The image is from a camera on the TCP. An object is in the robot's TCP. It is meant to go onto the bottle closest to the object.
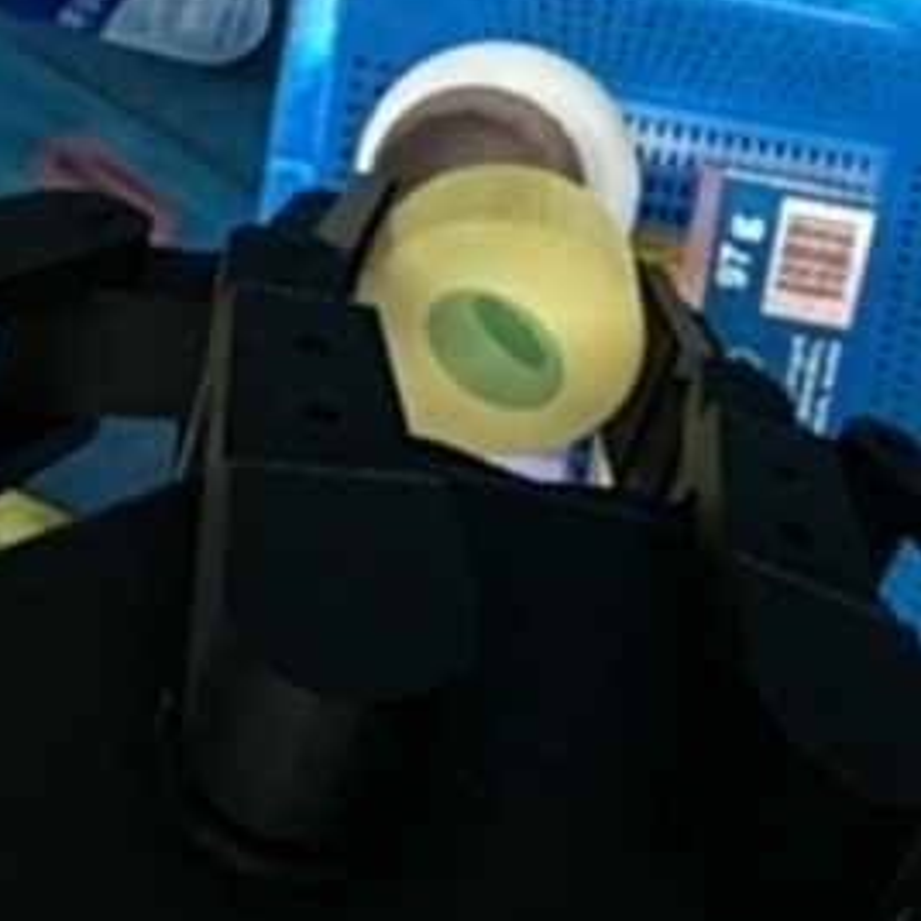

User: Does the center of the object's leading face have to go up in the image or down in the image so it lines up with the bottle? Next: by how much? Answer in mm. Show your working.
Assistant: Leading end at (504, 278), bottle at (463, 201)
Gap along the axis ≈ 15.4 mm
Pushed straight on, it lands at (514, 263)
Its miss has a component of 61.9 px down in the image
Scale that way ≈ 5.78 px/mm
Offset = 61.9 / 5.78 = 10.7 mm
So: 10.7 mm up
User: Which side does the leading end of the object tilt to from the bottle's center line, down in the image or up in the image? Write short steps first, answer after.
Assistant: Leading end at (504, 278)
10 mm back along its center line: (500, 317)
If it were straight, that would be at (496, 291)
The difference has a component of 27.3 px down in the image
At about 6.94 px/mm, that's 27.3 / 6.94 = 3.9 mm
Its back end leans asin(3.9 / 10) = 23° that way, so its leading end points up in the image
So: Up
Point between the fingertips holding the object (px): (495, 283)
